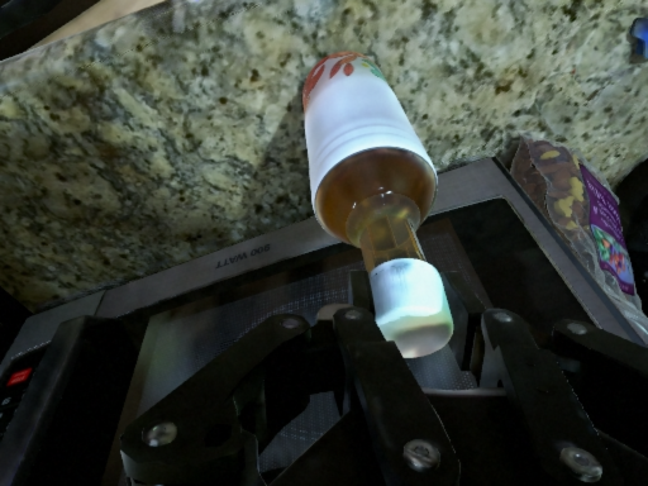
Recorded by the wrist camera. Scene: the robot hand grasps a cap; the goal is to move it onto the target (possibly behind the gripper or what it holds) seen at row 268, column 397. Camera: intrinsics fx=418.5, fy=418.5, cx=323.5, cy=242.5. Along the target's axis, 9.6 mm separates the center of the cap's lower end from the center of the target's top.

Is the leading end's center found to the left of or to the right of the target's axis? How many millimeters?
Right, 0.1 mm

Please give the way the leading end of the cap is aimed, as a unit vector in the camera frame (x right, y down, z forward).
[0.03, -0.66, 0.75]

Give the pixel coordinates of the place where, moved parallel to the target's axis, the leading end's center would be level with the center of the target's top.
[397, 268]

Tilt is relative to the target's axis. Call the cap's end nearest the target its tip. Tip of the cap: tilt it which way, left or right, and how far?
6° to the left

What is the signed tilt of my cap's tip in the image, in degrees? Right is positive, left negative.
6°

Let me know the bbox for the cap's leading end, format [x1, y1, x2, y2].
[364, 257, 441, 310]

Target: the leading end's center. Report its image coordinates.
[402, 285]
